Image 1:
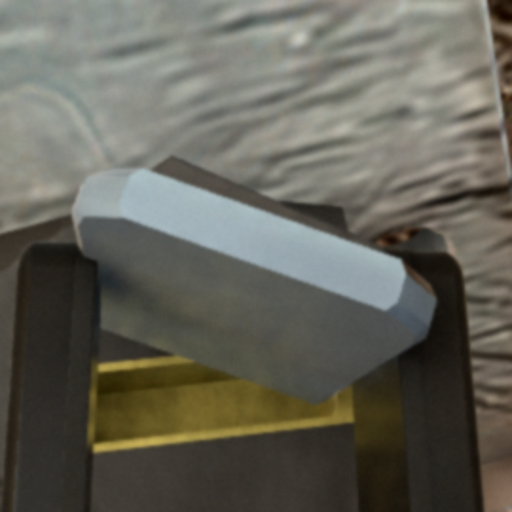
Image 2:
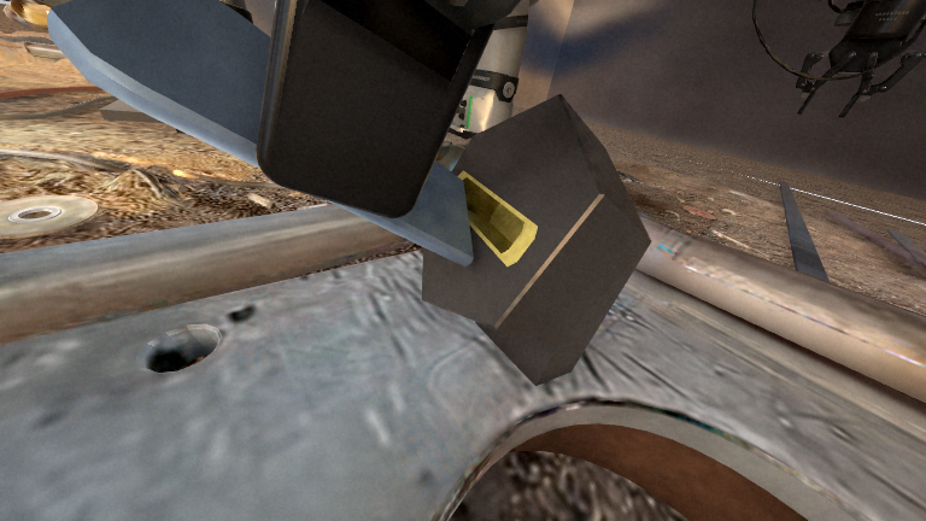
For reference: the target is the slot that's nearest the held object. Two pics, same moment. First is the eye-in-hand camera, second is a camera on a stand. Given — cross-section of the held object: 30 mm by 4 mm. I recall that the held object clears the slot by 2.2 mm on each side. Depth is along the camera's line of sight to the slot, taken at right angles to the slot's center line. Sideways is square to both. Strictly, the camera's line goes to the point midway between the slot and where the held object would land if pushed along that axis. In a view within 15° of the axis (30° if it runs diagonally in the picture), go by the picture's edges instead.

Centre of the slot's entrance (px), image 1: [197, 396]
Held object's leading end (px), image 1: [212, 350]
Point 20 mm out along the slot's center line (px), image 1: [206, 366]
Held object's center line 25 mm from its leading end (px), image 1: [226, 319]
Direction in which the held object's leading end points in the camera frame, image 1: [-0.09, 0.32, 0.94]
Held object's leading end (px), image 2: [462, 219]
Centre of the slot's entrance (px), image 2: [481, 209]
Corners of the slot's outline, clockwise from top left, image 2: [465, 175], [527, 224], [503, 256], [450, 199]
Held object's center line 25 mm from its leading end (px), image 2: [379, 167]
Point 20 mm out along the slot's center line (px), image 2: [415, 171]
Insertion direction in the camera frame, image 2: [0.75, 0.31, 0.58]
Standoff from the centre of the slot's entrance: 1.6 mm
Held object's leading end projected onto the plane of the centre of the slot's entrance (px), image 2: [467, 221]
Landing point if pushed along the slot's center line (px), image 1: [212, 353]
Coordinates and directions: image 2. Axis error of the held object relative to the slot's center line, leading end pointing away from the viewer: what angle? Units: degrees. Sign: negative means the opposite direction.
1
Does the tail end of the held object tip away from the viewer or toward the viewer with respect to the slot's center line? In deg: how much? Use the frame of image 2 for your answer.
1° toward
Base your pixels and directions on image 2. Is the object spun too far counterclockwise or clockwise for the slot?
Clockwise
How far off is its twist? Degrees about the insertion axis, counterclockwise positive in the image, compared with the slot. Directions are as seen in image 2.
-25
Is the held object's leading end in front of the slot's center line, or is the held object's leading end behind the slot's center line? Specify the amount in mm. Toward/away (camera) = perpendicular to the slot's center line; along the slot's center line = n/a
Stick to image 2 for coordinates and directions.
3.1 mm behind
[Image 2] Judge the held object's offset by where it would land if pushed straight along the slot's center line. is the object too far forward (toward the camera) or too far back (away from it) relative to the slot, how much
too far back, 3.1 mm
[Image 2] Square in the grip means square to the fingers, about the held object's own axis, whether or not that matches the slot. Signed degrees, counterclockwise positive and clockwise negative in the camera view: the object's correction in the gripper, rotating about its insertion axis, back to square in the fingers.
18°
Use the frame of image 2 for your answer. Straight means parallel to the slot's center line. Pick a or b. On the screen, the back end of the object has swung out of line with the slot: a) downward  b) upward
b
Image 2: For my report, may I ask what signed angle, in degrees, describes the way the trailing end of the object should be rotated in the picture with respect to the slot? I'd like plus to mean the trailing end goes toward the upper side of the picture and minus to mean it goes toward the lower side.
-4°
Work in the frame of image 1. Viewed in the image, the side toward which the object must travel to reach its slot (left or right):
Left
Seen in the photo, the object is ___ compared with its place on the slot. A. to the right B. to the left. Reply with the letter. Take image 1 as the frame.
A
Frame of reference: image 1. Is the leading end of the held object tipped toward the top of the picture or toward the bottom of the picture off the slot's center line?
Up
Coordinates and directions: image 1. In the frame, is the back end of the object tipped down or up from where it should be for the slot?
down
